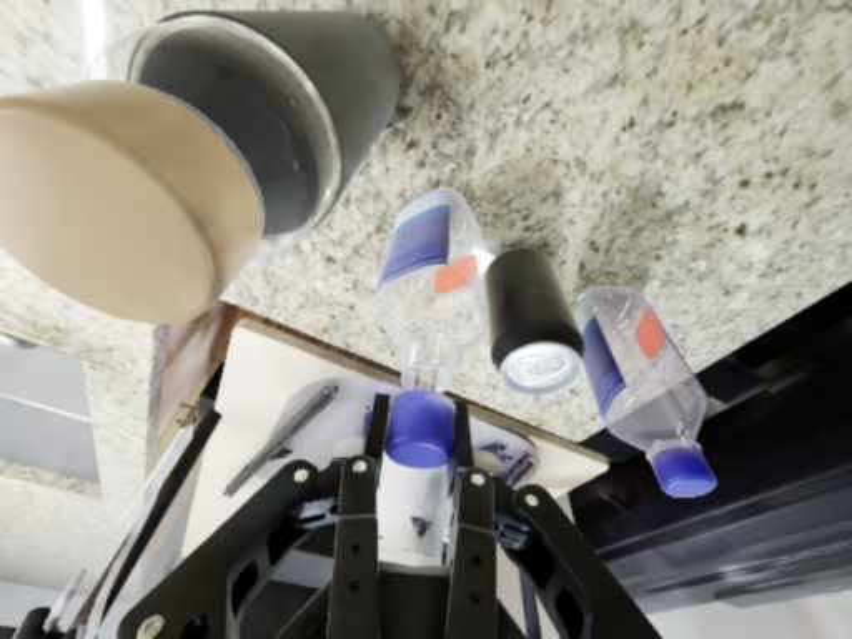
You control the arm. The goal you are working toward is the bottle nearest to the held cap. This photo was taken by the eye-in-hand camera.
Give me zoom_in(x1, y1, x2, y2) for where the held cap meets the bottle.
zoom_in(360, 340, 530, 510)
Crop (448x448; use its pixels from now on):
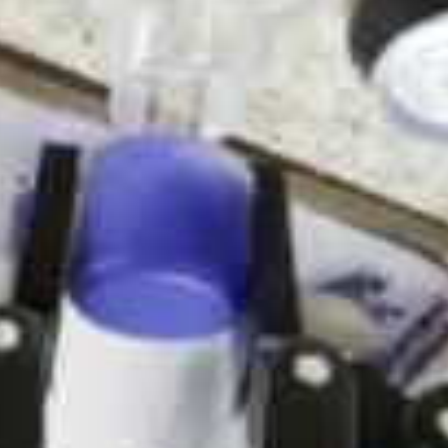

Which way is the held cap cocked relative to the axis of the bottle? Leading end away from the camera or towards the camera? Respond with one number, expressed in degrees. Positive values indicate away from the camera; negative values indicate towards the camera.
-5.1

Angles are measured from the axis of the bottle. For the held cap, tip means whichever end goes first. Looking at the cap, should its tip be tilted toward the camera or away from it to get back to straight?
away
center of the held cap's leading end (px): x=167, y=180
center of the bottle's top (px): x=175, y=108
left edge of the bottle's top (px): x=108, y=102
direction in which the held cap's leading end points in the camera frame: [0.08, -0.72, 0.69]
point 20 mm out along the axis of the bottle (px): x=167, y=198
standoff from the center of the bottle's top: 16.6 mm
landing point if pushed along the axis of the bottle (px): x=174, y=106
